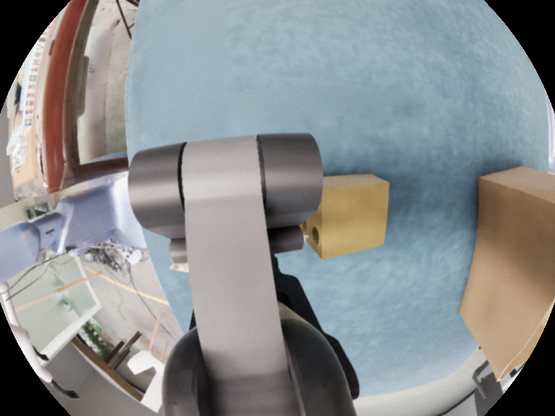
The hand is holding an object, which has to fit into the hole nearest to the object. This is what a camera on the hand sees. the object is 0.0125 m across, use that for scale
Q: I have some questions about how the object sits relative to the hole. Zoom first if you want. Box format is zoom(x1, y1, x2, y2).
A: zoom(270, 190, 370, 290)
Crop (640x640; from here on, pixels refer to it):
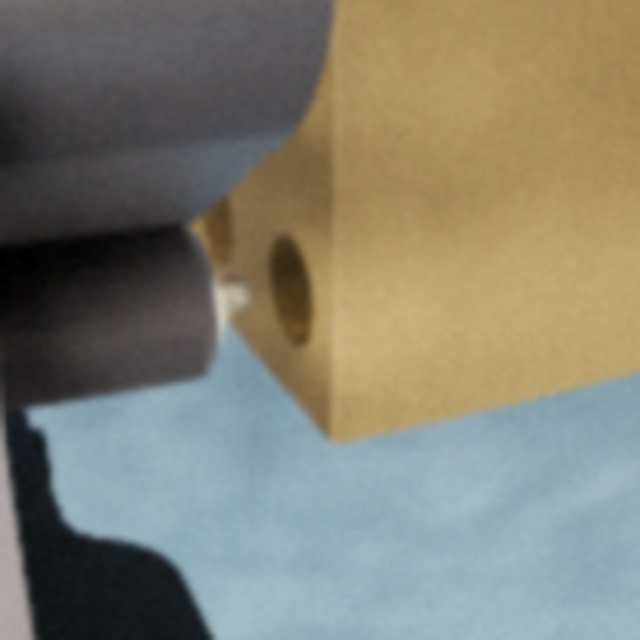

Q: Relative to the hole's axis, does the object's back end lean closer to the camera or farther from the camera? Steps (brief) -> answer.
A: If it were straight, the object would be seen about 72° from end-on
It's seen about 61° from end-on
Its back end leans 72 - 61 = 11° closer to the camera, so its leading end points farther from the camera
=> Closer

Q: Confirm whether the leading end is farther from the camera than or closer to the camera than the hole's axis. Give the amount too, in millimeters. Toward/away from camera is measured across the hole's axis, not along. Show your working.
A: Leading end at [243, 290], hole at [290, 290]
Gap along the axis ≈ 6.6 mm
Pushed straight in, it lands at [297, 281]
Its miss has a component of 7.5 px closer to the camera
Scale that way ≈ 2.97 px/mm
Offset = 7.5 / 2.97 = 2.5 mm
=> Closer, 2.5 mm

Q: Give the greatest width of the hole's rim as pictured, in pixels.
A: 113 px

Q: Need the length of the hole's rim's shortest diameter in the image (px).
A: 39 px

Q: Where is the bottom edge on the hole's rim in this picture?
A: [300, 346]

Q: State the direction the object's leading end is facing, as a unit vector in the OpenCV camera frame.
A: [0.91, -0.17, 0.39]

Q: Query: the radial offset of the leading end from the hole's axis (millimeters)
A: 2.7 mm
